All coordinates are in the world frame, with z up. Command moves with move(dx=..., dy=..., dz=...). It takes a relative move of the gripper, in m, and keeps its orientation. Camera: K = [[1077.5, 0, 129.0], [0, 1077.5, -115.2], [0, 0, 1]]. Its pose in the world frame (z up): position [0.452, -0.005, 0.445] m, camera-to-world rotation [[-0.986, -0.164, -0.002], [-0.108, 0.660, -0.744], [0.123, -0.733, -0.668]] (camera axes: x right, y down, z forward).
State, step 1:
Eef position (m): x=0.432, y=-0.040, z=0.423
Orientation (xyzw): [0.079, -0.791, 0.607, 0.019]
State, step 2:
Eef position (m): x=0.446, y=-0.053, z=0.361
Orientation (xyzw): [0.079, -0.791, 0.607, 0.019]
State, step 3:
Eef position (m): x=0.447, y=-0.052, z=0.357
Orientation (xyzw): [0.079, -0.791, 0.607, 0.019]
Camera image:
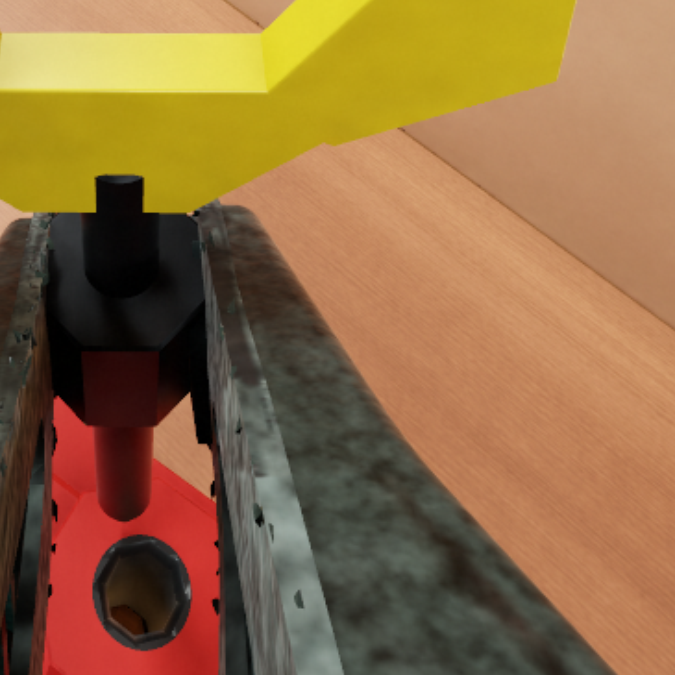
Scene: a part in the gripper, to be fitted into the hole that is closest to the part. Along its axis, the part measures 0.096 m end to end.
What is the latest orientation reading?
[0.079, -0.791, 0.607, 0.019]
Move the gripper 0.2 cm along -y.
move(dx=0.000, dy=-0.002, dz=0.000)
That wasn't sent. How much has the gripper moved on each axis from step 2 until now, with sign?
x=0.001, y=0.001, z=-0.004
